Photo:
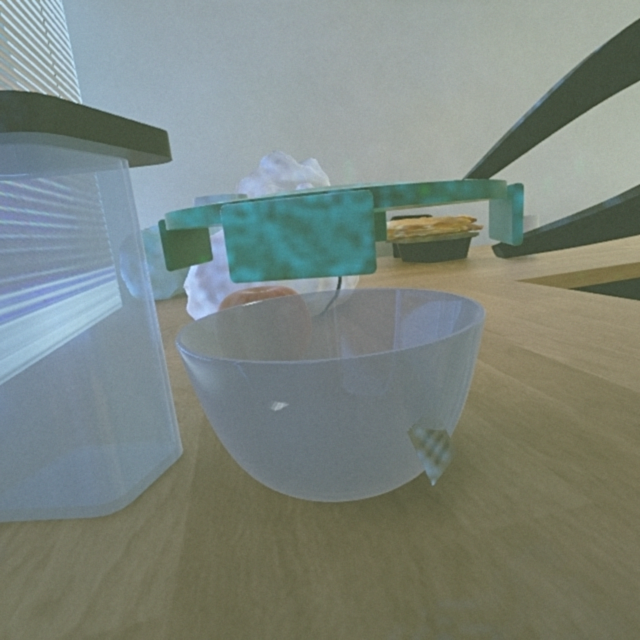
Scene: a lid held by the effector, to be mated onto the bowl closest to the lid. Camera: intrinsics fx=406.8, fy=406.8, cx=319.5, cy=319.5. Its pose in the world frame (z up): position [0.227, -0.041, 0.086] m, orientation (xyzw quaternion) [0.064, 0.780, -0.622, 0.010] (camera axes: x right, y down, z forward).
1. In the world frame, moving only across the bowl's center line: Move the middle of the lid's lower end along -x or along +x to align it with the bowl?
+x

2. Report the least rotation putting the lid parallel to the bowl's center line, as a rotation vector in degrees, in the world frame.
[1, 0, 0]

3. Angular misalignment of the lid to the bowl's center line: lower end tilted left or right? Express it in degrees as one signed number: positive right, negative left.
0

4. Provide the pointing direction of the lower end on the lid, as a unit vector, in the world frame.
[0.00, -0.01, -1.00]

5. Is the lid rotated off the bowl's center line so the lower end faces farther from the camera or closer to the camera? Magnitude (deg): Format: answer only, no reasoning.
1° farther

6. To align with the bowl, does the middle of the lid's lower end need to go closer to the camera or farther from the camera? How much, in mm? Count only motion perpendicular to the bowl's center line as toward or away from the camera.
Hard to tell from this view: probably between 9 mm closer and 1 mm farther. A closer look or another angle would help.

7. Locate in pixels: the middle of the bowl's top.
(327, 313)

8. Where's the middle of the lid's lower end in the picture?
(336, 255)

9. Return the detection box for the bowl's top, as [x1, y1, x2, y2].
[174, 287, 485, 363]

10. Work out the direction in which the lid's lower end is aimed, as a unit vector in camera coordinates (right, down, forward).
[0.09, 0.97, 0.24]

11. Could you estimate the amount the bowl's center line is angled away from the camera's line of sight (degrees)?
78

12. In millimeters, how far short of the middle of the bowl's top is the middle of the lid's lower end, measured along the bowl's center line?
27 mm

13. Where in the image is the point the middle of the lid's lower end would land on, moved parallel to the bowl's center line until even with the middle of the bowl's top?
(341, 311)

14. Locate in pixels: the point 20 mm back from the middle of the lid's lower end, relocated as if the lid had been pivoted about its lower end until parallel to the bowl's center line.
(332, 210)

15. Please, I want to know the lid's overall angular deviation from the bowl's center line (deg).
1
